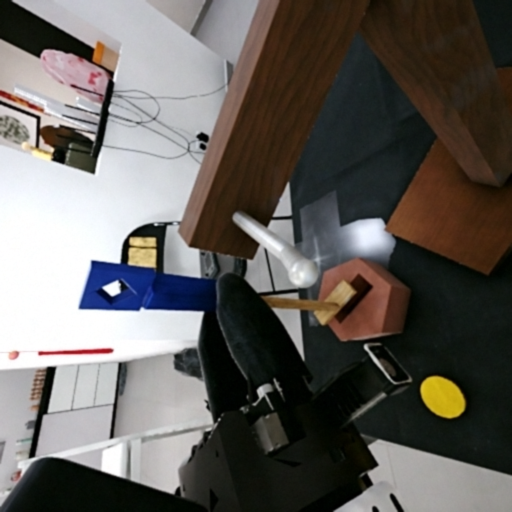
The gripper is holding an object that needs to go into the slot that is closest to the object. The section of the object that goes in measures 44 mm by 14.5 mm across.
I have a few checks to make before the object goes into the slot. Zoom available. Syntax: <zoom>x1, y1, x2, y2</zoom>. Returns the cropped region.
<zoom>120, 170, 400, 450</zoom>
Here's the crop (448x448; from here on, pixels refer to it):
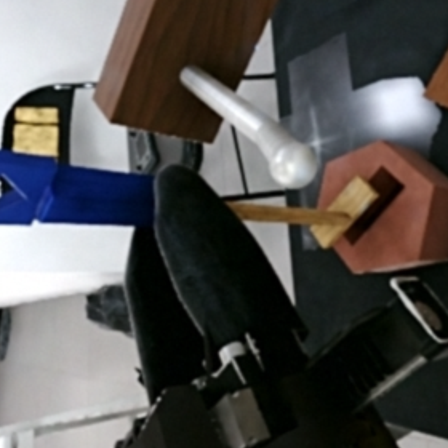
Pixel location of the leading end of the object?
(345, 212)
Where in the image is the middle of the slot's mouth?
(366, 206)
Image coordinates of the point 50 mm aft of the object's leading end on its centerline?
(285, 207)
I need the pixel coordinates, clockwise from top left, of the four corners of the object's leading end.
(362, 176), (379, 195), (328, 248), (315, 228)
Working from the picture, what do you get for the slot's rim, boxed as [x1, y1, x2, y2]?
[333, 164, 405, 246]
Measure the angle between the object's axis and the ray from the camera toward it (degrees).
34°
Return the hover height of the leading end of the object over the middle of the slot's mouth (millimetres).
19.1 mm
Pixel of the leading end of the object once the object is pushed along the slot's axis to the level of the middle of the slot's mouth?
(364, 214)
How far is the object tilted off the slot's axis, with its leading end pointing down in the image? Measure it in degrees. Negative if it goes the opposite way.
0
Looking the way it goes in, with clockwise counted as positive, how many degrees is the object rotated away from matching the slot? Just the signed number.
+3
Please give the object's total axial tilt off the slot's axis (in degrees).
0°
